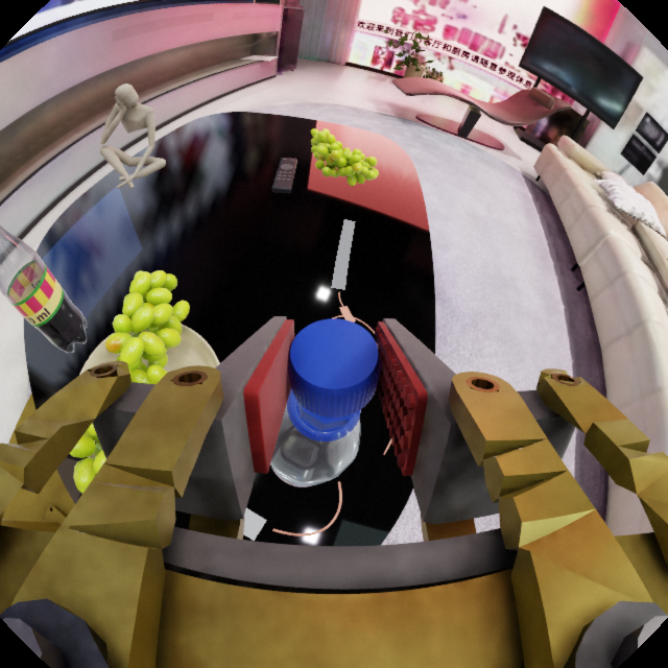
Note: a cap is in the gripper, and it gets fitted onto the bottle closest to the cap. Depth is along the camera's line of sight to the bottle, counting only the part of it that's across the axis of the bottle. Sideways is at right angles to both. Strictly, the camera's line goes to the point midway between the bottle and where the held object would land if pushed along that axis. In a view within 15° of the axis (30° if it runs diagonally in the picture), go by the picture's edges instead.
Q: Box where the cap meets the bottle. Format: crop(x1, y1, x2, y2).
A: crop(280, 310, 430, 460)
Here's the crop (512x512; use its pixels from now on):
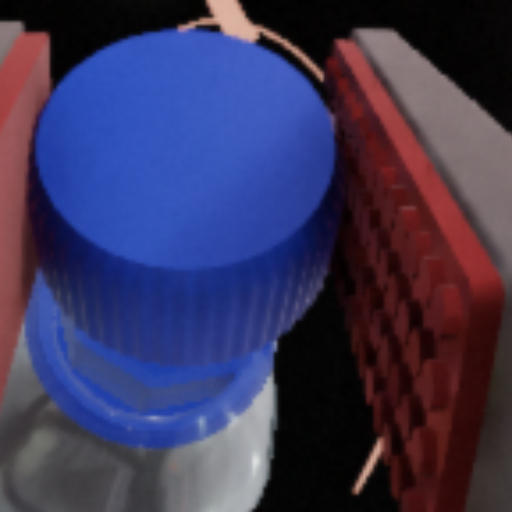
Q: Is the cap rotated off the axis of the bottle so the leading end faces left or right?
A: Right
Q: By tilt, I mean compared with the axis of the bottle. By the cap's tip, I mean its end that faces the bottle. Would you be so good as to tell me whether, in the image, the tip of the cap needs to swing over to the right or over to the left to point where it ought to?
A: It needs to swing 11° over to the left.
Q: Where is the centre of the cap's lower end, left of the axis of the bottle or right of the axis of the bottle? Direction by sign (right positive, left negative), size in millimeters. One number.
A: -0.8
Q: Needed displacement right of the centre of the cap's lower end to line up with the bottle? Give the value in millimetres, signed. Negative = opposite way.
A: 0.8
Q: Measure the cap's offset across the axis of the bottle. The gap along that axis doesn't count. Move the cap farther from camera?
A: No
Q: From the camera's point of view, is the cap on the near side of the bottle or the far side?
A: The far side.
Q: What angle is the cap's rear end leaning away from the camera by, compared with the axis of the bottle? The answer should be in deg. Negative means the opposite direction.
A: 7
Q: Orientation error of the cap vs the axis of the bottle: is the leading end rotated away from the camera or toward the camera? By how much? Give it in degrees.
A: Toward, 7 deg
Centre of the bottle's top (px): (171, 280)
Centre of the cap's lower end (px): (184, 233)
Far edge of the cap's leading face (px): (233, 124)
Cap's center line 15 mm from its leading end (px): (185, 145)
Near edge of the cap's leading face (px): (126, 357)
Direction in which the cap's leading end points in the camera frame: [-0.01, 0.65, 0.76]
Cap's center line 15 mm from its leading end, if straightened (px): (209, 171)
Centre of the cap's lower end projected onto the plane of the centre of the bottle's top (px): (170, 265)
